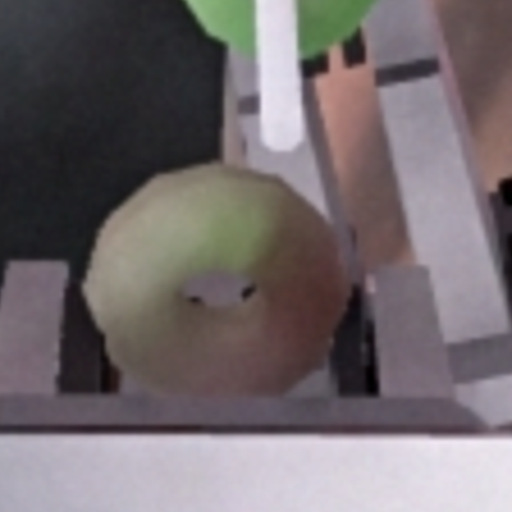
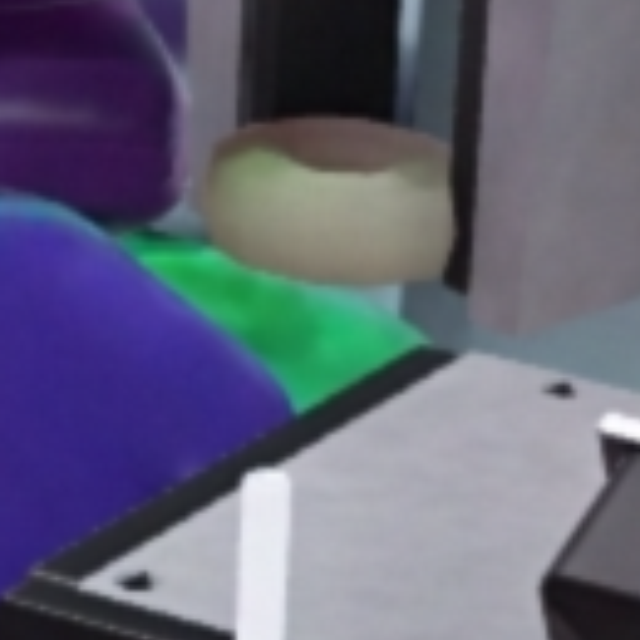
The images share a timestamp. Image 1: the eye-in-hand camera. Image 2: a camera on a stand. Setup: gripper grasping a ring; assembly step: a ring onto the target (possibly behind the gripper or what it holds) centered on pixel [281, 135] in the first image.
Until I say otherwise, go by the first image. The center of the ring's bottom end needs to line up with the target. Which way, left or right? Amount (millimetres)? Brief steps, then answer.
Leading end at (218, 259), target at (281, 135)
Gap along the axis ≈ 17.3 mm
Pushed straight on, it lands at (219, 139)
Its miss has a component of 61.5 px left
Scale that way ≈ 13.31 px/mm
Offset = 61.5 / 13.31 = 4.6 mm
Answer: right, 4.6 mm
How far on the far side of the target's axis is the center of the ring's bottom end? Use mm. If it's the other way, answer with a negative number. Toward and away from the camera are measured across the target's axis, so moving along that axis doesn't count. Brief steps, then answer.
The first image: leading end at (218, 259), target at (281, 135)
The second image: leading end at (335, 256), target at (268, 478)
Let g be the gap along the axis, d the offset away from the first image's camera, and s the offset to the right in the first image
s ≈ -4.6 mm
In the first image it looks 8.6 mm out along the axis: 0.49 g + 0.87 d + 0.02 s = 8.6
In the second image it looks 14.8 mm out along the axis: 0.92 g + 0.29 d + 0.26 s = 14.8
Solving: g = 17.3 mm, d = 0.2 mm
Answer: 0.2
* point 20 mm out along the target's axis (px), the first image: (284, 275)
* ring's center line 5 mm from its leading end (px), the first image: (217, 297)
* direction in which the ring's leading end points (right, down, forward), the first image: [0.00, -0.56, 0.83]
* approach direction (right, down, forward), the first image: [0.00, -0.56, 0.83]
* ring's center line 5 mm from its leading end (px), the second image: (340, 184)
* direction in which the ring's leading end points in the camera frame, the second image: [-0.11, 0.92, 0.38]
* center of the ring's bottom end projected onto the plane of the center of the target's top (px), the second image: (321, 497)
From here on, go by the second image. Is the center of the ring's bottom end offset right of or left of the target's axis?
right
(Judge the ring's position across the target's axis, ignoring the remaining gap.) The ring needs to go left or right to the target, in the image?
Left
